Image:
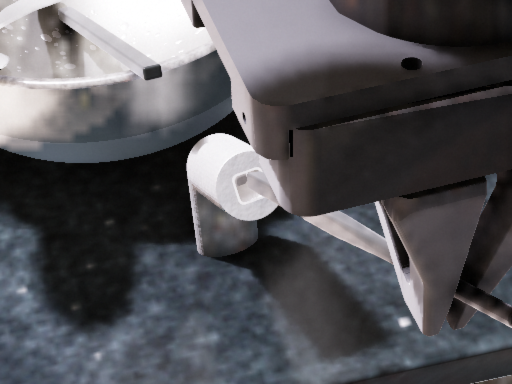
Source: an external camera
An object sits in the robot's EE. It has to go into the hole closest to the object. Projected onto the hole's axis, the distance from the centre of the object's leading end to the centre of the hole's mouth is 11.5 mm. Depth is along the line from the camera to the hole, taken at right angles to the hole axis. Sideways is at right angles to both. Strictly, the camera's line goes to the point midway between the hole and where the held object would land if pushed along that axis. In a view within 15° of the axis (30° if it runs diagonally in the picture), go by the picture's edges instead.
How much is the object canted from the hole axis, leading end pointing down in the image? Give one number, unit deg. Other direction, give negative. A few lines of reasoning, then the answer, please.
Leading end at (254, 179)
50 mm back along its center line: (290, 198)
If it were straight, that would be at (291, 202)
The difference has a component of 2.2 px up in the image
At about 3.14 px/mm, that's 2.2 / 3.14 = 0.7 mm
Its back end leans asin(0.7 / 50) = 1° that way, so its leading end points down in the image
Answer: 1
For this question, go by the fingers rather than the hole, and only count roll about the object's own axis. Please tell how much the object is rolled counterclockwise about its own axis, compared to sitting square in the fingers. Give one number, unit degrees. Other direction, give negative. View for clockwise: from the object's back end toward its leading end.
-6
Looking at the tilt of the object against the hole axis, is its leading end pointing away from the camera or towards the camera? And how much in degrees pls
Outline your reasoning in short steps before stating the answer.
If it were straight, the object would be seen about 16° from end-on
It's seen about 15° from end-on
Its back end leans 16 - 15 = 1° towards the camera, so its leading end points away from the camera
Answer: away, 1°
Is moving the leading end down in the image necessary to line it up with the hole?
yes
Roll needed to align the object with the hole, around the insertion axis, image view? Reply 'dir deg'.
ccw 12
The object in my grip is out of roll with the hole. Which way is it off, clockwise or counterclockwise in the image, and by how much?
Clockwise, by 12°.
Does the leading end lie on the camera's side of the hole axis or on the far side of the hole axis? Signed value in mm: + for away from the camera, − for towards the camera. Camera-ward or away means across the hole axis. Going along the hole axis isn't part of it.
-3.1
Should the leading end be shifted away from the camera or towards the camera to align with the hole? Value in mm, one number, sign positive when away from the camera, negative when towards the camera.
3.1
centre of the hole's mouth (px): (250, 185)
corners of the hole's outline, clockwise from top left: (233, 177), (259, 168), (267, 194), (241, 203)
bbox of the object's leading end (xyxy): [245, 170, 263, 189]
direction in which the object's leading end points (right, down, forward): [-0.23, -0.13, 0.97]
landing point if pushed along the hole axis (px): (247, 175)
